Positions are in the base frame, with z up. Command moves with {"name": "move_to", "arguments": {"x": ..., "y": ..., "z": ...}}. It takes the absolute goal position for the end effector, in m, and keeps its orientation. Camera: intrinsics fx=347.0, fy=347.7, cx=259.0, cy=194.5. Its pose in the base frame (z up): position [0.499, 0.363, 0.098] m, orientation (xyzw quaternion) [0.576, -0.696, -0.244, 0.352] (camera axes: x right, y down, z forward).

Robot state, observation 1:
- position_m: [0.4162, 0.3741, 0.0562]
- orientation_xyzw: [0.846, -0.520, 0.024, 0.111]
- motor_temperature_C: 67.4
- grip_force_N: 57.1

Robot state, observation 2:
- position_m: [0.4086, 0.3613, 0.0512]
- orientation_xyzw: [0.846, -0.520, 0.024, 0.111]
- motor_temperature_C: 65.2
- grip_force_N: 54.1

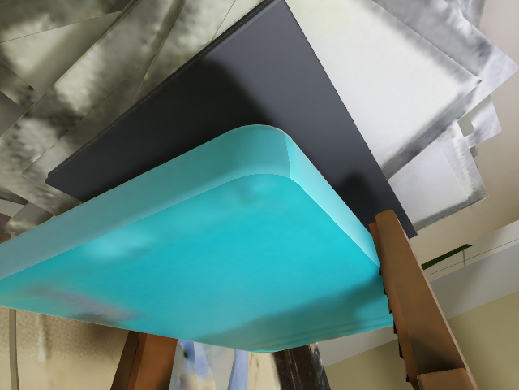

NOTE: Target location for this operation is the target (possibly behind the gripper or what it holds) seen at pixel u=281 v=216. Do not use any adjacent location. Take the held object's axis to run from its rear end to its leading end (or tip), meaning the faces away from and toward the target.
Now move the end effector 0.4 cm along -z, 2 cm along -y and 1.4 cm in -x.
{"name": "move_to", "arguments": {"x": 0.3946, "y": 0.3413, "z": 0.0472}}
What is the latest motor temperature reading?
65.2 C
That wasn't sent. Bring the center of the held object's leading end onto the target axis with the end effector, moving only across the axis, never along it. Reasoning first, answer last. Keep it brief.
Now at [0.4086, 0.3613, 0.0512]
Move by [-0.0011, -0.0114, 0.0000]
x: 0.4086 - 0.0011 = 0.4075
y: 0.3613 - 0.0114 = 0.3499
z: 0.0512 + 0.0000 = 0.0512
Answer: {"name": "move_to", "arguments": {"x": 0.4075, "y": 0.3499, "z": 0.0512}}
